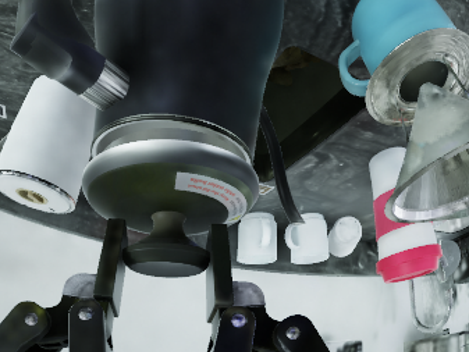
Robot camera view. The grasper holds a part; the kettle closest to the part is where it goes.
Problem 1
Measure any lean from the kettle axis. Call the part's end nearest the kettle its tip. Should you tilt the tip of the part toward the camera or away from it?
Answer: toward
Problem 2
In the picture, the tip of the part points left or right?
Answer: left
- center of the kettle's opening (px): [170, 168]
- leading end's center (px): [171, 172]
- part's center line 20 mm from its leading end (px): [169, 210]
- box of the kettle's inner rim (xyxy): [96, 122, 247, 199]
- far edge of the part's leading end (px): [167, 203]
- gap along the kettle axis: 4 mm
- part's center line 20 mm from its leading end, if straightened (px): [166, 211]
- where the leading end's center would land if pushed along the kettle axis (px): [172, 165]
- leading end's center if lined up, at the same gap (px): [169, 175]
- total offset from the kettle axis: 4 mm
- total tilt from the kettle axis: 5 deg
